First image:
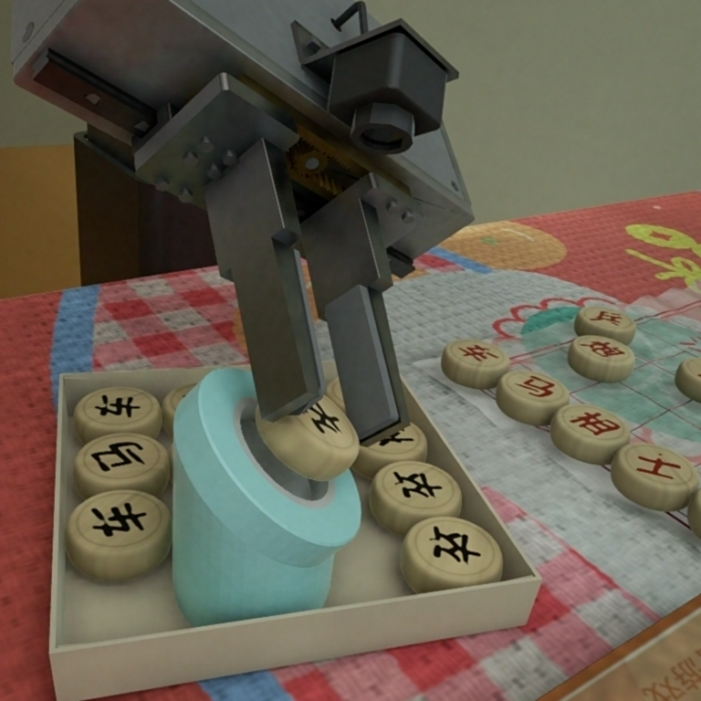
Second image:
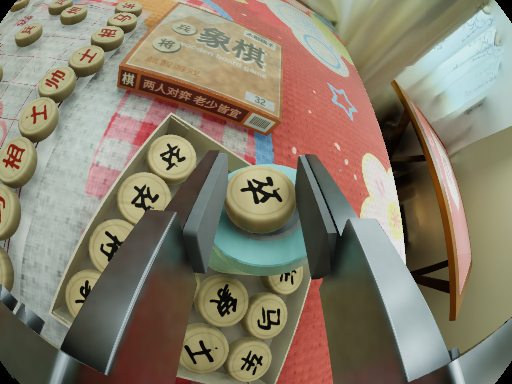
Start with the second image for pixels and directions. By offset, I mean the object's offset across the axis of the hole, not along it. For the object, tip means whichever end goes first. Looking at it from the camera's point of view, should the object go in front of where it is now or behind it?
behind
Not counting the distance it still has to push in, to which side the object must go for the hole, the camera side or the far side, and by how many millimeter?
To the far side, 1.7 mm.
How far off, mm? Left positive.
2.8 mm
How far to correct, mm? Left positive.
-2.8 mm
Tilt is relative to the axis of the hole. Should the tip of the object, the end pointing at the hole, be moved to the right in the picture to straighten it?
Yes
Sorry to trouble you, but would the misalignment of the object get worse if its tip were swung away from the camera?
Yes
